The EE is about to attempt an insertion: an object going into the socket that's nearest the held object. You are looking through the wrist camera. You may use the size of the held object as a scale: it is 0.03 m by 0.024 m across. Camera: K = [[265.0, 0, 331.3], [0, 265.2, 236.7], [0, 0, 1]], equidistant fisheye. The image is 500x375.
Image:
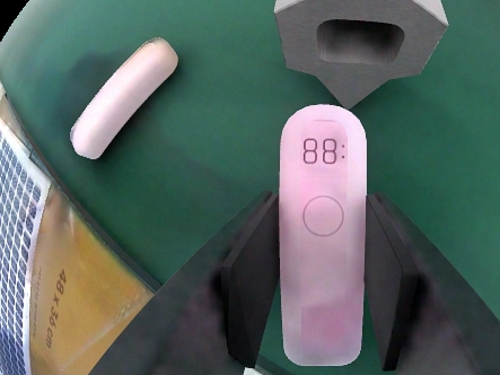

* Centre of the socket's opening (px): (359, 43)
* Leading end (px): (323, 111)

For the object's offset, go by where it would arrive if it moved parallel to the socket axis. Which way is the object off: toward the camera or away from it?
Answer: Away from the camera, 11 mm.

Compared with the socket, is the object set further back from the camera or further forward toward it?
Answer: Further back
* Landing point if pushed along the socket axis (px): (324, 60)
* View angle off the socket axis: 48.0°

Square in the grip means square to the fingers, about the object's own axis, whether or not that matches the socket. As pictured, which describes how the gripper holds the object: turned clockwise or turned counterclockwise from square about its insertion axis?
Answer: It's held turned clockwise from square.

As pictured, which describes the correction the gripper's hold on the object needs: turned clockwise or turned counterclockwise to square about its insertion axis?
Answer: It needs to be turned counterclockwise.

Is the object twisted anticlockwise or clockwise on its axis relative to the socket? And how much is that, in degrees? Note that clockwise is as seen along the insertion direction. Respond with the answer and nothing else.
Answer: Clockwise, 1.9°

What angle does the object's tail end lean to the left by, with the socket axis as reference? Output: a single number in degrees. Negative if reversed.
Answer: 0.5

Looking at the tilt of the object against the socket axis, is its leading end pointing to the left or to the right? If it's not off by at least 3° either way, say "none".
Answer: none

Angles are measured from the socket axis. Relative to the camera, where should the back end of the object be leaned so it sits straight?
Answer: Toward the camera

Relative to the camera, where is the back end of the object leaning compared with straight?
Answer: Away from the camera
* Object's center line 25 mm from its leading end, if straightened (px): (322, 174)
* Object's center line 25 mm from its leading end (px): (322, 175)

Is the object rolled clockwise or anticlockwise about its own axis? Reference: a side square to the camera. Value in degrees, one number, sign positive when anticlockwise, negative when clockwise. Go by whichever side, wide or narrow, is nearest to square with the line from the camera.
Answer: -1.3
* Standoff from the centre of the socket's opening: 25 mm
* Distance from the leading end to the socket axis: 17 mm
